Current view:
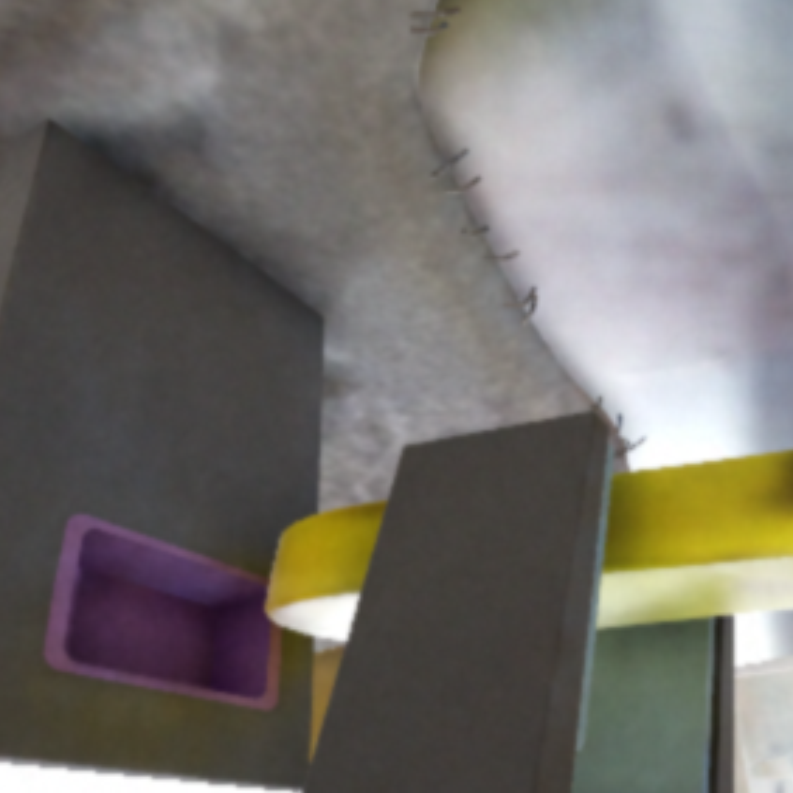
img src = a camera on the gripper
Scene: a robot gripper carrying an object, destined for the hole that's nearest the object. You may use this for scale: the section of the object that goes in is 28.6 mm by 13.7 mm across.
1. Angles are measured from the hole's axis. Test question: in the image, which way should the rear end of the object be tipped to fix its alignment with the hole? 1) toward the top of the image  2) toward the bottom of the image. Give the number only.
1

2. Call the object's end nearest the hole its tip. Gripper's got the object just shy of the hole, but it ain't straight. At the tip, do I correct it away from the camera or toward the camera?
Toward

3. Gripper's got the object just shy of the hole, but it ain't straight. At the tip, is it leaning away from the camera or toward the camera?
Away

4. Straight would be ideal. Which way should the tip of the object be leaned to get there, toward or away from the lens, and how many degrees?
Toward the lens, 6°

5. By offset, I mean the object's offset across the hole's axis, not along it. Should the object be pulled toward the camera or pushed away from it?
pulled

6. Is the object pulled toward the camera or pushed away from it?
pushed
